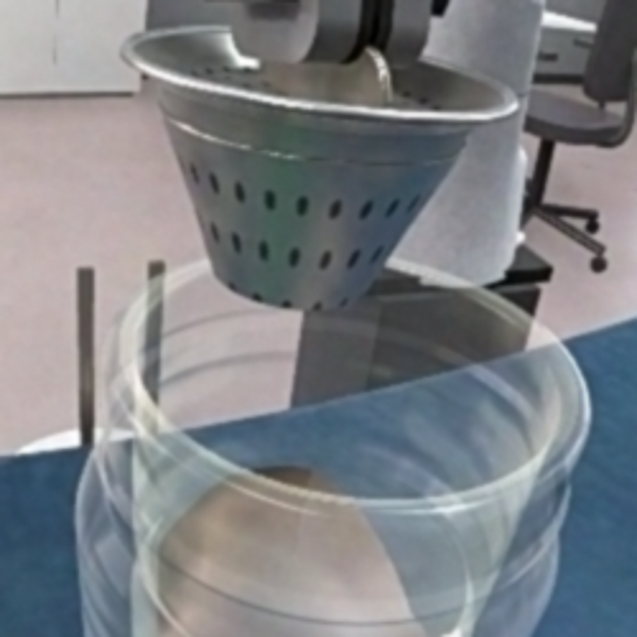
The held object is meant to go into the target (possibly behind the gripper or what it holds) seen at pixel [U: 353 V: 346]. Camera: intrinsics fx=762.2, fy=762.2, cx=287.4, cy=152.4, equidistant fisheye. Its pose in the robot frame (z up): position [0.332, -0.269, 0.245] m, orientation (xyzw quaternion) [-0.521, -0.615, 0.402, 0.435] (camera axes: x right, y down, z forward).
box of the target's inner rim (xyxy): [133, 253, 565, 495]
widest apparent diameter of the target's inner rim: 435 px
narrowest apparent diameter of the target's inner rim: 233 px
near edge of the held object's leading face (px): (280, 310)
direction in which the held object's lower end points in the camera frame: [-0.13, 0.95, 0.28]
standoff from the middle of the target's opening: 1.8 mm
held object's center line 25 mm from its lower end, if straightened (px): (315, 79)
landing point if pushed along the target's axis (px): (288, 284)
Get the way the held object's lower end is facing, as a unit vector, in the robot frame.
[0.01, -0.01, -1.00]
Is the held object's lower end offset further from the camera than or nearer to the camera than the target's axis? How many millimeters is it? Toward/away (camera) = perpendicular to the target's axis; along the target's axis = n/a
further, 12.9 mm
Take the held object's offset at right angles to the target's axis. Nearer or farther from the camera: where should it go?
nearer
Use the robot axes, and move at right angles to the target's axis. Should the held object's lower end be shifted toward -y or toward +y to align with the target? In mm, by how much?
+y, 8.4 mm
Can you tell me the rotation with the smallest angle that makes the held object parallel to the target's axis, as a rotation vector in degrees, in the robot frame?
[1, 1, 0]
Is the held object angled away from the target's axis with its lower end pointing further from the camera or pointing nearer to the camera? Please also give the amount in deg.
nearer, 1°
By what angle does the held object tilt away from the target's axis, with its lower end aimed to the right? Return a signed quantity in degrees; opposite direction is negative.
-1
